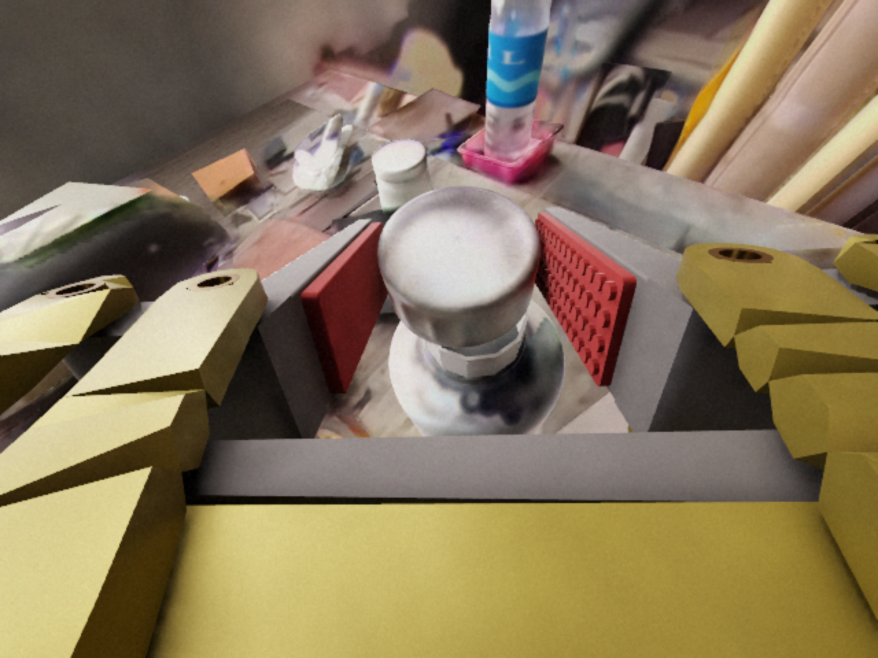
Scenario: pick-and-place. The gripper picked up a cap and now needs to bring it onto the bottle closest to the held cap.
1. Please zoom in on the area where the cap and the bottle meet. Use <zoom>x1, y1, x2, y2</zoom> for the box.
<zoom>340, 160, 610, 430</zoom>
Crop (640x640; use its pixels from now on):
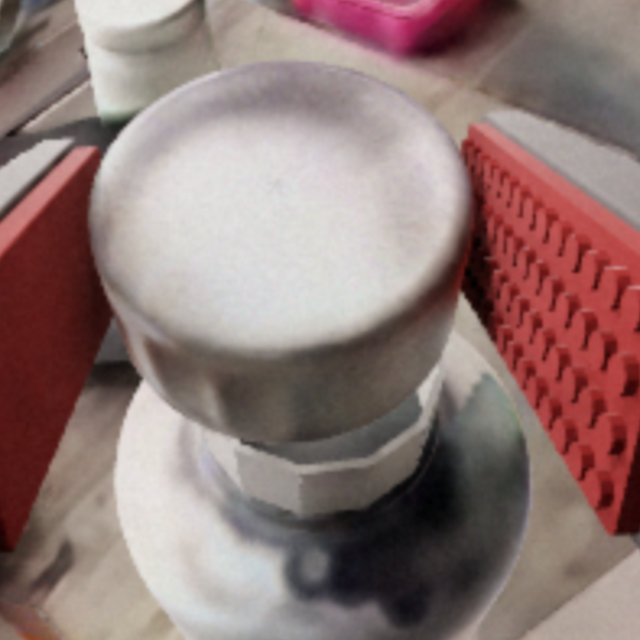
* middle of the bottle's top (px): [316, 359]
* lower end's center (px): [284, 293]
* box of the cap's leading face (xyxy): [120, 167, 453, 446]
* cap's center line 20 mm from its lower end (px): [281, 198]
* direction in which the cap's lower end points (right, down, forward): [0.08, 0.45, 0.89]
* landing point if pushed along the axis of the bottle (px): [287, 366]
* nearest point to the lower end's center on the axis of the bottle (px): [316, 286]

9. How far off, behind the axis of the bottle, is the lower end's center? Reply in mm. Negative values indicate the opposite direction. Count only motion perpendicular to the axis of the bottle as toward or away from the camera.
-1.0

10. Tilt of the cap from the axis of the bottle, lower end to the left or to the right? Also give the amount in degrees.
left, 1 degree

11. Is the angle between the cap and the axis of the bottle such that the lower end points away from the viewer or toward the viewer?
away

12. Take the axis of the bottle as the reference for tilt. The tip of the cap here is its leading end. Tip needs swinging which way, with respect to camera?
Toward the camera.
